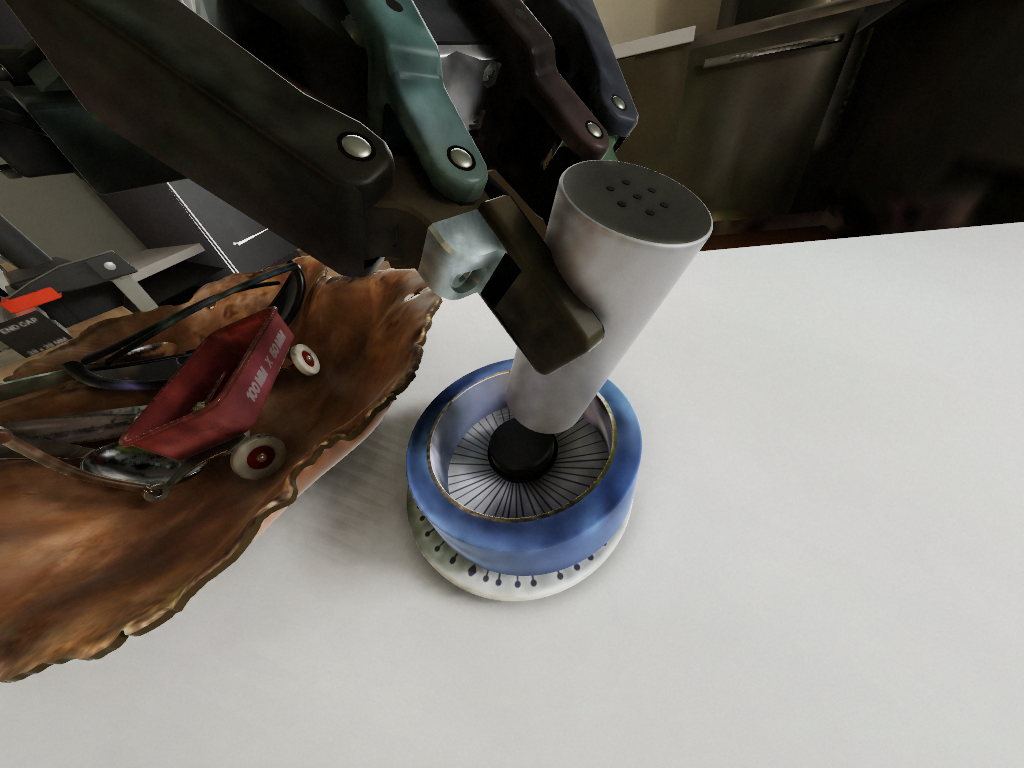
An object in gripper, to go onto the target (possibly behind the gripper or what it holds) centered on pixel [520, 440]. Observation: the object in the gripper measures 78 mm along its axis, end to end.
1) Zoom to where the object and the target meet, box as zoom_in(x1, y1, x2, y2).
zoom_in(330, 140, 790, 600)
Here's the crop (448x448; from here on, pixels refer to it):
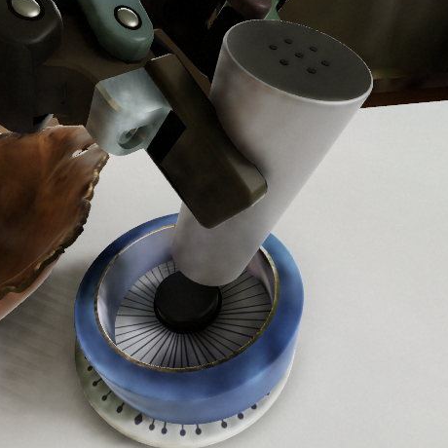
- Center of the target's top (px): (185, 292)
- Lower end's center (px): (209, 250)
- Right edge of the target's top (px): (216, 286)
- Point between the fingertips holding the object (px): (273, 184)
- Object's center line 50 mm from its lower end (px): (251, 159)
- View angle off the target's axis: 38 degrees
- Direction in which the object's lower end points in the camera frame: [-0.15, 0.54, 0.83]
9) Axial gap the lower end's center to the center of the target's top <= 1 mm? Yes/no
No
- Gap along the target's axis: 25 mm
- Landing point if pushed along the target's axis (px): (214, 288)
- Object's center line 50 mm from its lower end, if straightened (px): (193, 136)
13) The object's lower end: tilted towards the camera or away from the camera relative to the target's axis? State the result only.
Away
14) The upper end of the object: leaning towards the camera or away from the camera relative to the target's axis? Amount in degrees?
Towards, 16 degrees
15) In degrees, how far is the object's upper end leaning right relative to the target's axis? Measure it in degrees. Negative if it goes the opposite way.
16
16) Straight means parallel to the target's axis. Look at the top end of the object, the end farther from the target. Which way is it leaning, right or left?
Right
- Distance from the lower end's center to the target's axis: 14 mm
